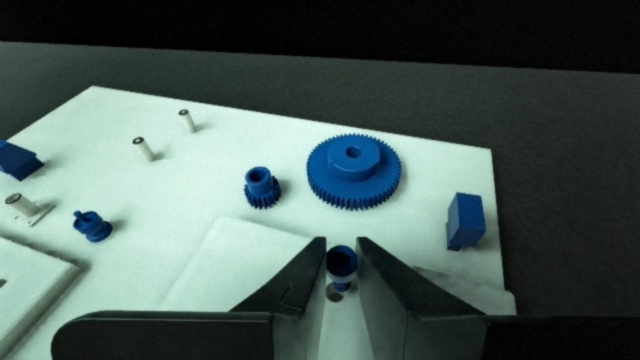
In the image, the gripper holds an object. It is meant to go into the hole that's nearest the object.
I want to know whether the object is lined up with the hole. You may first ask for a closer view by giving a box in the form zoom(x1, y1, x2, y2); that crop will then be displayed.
zoom(280, 230, 380, 330)
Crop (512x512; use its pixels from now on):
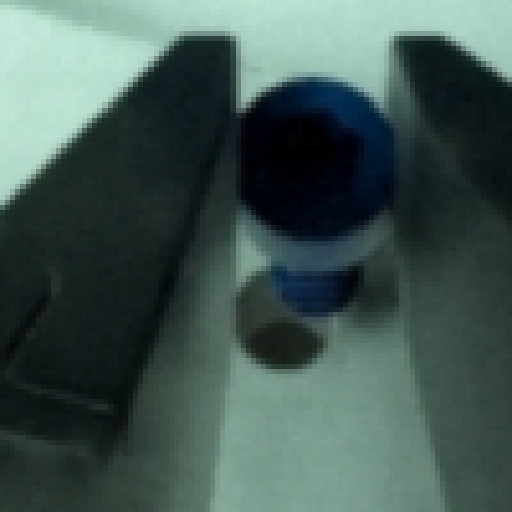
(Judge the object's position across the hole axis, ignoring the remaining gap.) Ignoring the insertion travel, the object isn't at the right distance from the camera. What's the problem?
It's too far from the camera.
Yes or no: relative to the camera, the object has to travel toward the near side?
Yes
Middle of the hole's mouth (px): (283, 316)
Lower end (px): (316, 271)
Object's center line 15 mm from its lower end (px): (314, 214)
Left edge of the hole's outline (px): (232, 315)
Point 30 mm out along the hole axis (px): (279, 170)
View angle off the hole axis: 19°
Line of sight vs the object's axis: 16°
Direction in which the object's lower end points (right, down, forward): [0.07, 0.60, 0.80]
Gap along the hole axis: 4.1 mm
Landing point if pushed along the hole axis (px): (316, 288)
